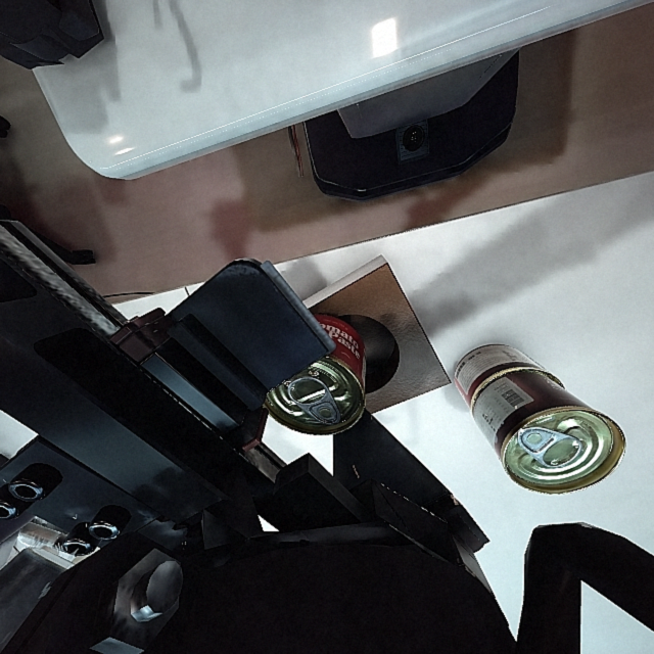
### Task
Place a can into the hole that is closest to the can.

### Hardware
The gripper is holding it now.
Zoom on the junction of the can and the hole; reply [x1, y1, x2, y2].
[210, 200, 480, 470]
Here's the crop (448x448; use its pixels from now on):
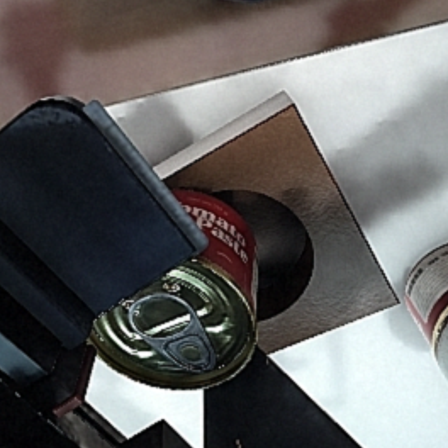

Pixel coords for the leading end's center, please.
(186, 251)

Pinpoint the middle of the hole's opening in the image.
(236, 261)

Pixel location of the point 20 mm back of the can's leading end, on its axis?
(175, 286)

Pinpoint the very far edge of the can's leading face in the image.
(178, 304)

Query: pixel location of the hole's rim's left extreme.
(162, 246)

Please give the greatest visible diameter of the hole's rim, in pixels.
152

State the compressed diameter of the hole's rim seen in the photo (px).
133

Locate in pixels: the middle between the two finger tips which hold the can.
(177, 272)

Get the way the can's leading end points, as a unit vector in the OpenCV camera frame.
[0.17, -0.48, 0.86]

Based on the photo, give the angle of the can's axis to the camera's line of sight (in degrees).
37

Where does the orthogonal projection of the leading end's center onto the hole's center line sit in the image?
(235, 266)

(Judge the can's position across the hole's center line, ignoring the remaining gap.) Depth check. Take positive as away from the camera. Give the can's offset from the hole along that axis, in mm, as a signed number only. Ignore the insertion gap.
-2.0

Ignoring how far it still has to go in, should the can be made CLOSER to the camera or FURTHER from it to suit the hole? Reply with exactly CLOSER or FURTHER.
FURTHER

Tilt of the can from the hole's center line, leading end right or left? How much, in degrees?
1° right

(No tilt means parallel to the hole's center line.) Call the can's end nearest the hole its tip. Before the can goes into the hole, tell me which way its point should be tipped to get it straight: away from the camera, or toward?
Away

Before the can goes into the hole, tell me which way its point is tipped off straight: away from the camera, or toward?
Toward
